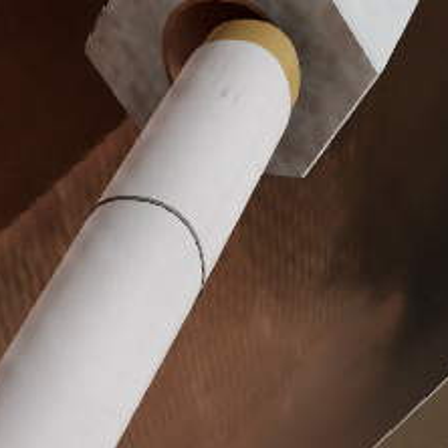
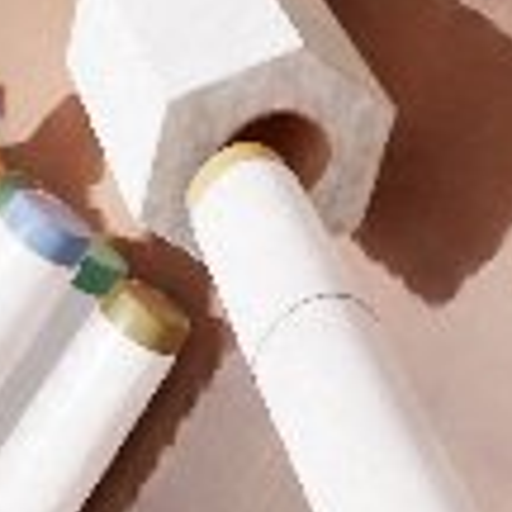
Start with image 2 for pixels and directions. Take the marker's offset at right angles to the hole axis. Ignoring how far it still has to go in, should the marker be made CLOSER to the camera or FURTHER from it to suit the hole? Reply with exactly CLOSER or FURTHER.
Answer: FURTHER
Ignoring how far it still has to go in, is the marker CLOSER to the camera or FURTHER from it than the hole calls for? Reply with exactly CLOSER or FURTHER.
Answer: CLOSER
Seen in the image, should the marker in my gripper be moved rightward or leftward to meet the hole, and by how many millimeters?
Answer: Rightward, 5.2 mm
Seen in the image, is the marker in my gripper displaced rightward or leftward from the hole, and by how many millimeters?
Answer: Leftward, 5.2 mm
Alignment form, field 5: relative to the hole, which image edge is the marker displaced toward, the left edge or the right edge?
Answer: Left edge
